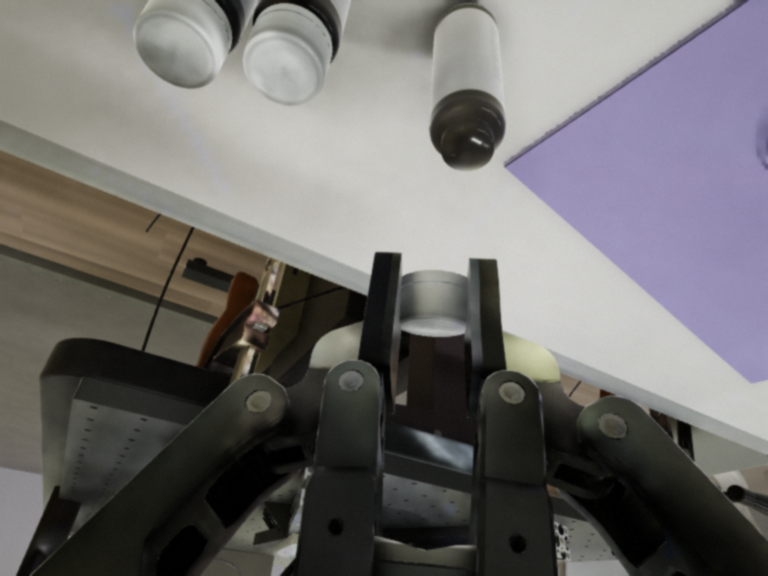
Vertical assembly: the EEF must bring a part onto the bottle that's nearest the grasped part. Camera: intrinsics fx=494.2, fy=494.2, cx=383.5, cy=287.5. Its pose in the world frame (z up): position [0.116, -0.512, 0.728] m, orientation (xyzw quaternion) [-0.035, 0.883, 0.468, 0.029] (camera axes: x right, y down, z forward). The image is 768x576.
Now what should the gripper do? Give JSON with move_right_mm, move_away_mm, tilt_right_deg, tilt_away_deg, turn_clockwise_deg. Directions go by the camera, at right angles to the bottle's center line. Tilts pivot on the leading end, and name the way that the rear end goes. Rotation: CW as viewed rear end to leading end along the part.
{"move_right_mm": 9.1, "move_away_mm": -14.3, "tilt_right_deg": 1, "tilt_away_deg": -15, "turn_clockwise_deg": 0}

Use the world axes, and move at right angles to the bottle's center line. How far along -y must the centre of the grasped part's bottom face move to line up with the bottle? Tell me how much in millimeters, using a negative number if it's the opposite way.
15.4

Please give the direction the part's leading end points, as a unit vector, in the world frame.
[0.02, -0.25, -0.97]

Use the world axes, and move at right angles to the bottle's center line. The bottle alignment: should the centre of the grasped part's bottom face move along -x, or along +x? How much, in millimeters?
-x, 7.0 mm

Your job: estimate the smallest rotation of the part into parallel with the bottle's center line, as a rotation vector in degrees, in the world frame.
[15, 1, 0]
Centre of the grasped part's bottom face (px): [435, 283]
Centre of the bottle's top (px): [467, 151]
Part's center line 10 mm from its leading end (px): [434, 316]
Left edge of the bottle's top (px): [441, 152]
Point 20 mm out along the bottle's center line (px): [468, 198]
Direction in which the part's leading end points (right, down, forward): [0.08, -0.94, 0.33]
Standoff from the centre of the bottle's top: 39.5 mm
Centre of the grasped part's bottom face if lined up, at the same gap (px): [469, 252]
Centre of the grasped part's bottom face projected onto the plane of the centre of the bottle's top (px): [438, 186]
